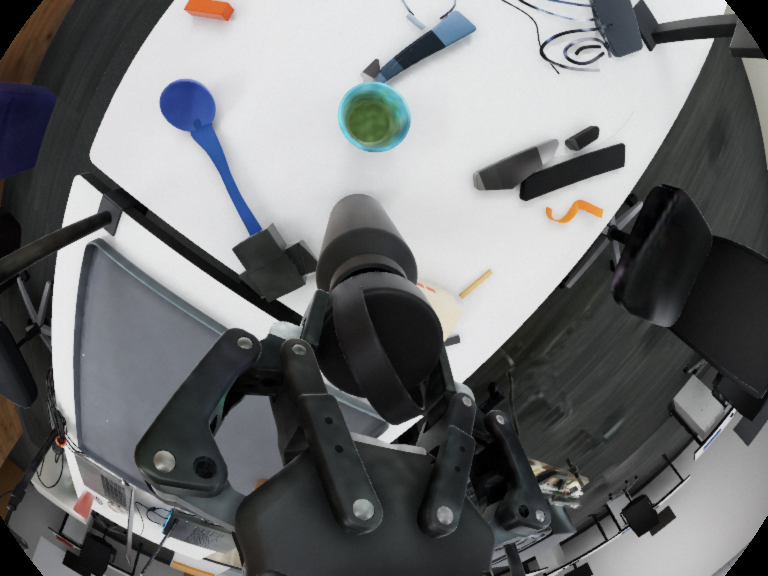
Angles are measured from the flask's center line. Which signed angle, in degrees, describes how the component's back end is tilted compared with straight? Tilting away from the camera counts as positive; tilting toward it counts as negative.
-3°
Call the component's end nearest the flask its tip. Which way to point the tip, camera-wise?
Toward the camera.
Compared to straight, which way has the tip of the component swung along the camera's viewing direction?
Away from the camera
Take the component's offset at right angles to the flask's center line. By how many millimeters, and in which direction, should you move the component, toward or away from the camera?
2.6 mm away from the camera
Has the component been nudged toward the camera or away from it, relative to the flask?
Toward it
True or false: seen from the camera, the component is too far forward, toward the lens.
True
